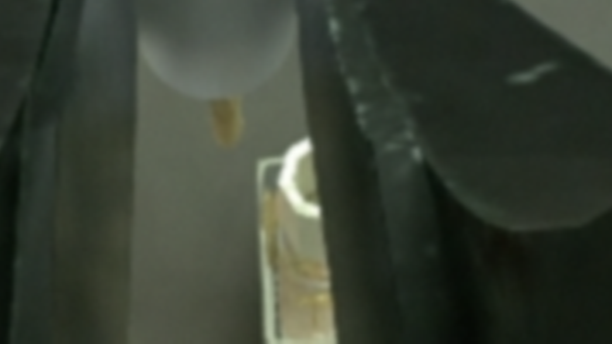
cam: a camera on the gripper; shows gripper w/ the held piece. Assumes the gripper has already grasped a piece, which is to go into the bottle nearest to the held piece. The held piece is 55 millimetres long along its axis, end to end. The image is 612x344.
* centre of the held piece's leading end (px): [228, 137]
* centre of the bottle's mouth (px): [323, 177]
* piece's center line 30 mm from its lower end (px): [215, 12]
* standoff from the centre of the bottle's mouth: 29 mm
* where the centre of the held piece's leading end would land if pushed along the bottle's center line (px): [241, 224]
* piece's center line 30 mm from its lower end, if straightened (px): [211, 16]
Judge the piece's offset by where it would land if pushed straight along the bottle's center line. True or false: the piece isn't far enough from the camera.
True
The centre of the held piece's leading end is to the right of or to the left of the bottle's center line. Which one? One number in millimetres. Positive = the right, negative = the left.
-11
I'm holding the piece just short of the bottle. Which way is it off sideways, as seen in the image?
Left.
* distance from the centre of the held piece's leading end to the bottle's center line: 12 mm
